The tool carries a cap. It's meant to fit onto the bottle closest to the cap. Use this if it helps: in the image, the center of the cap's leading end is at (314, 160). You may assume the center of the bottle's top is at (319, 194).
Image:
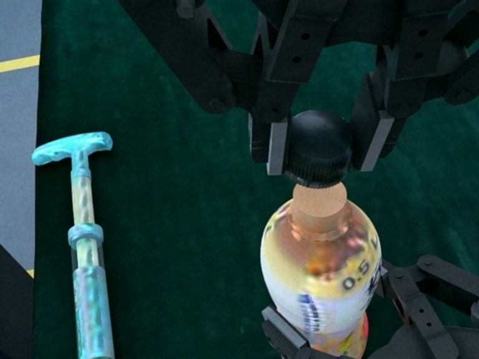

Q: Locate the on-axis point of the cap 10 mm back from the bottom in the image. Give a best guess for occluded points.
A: (317, 145)
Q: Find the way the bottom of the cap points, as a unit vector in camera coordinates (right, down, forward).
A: [-0.01, 0.61, 0.79]
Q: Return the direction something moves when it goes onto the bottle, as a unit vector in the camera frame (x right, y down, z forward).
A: [0.12, 0.58, 0.80]
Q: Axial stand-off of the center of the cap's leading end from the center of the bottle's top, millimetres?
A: 27 mm
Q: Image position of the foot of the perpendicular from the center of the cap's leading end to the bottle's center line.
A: (319, 158)
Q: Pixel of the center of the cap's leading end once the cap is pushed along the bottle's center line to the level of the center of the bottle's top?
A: (315, 197)
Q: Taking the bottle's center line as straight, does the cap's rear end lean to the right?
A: Yes
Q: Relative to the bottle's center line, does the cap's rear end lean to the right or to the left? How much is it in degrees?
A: 7° right
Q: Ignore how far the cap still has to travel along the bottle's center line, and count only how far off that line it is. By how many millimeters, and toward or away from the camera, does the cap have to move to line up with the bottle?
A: 1 mm away from the camera.
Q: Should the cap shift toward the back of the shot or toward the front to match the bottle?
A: Toward the back
